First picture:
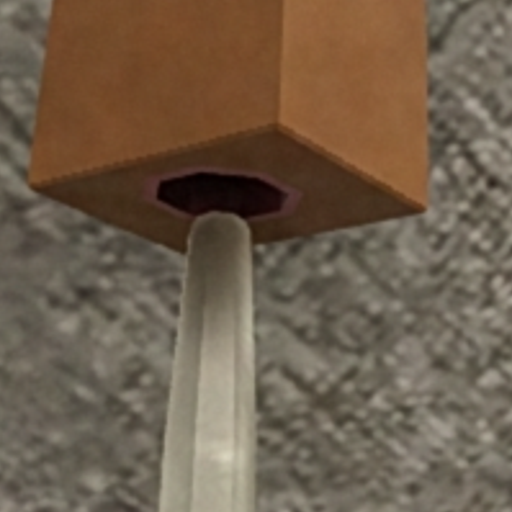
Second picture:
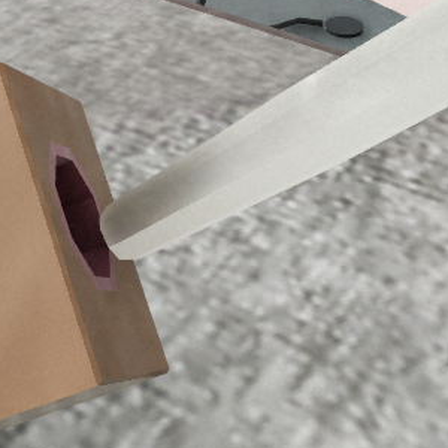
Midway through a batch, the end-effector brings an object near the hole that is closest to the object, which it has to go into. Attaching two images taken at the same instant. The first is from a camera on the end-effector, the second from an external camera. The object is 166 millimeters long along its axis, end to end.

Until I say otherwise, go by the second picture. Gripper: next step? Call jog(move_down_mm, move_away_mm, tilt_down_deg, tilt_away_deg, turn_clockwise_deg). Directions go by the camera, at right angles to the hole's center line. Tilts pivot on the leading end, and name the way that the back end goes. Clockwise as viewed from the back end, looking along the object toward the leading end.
jog(-3.6, -3.2, 8, 6, 0)
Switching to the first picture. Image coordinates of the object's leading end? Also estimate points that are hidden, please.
[220, 223]
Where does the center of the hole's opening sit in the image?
[221, 196]
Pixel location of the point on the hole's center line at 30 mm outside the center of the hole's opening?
[203, 455]
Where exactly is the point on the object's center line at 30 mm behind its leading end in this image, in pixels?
[208, 466]
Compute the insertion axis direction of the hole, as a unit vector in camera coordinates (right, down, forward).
[0.06, -0.88, 0.47]
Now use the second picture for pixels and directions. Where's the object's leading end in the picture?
[113, 238]
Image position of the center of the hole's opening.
[83, 216]
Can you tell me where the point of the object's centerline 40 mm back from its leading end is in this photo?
[412, 70]
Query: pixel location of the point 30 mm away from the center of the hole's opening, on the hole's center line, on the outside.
[325, 124]
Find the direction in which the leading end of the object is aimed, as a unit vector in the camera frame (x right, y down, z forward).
[-0.80, 0.51, 0.30]
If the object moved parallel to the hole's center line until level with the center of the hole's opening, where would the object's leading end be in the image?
[100, 243]
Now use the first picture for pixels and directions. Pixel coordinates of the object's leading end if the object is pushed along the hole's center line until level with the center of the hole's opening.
[220, 210]
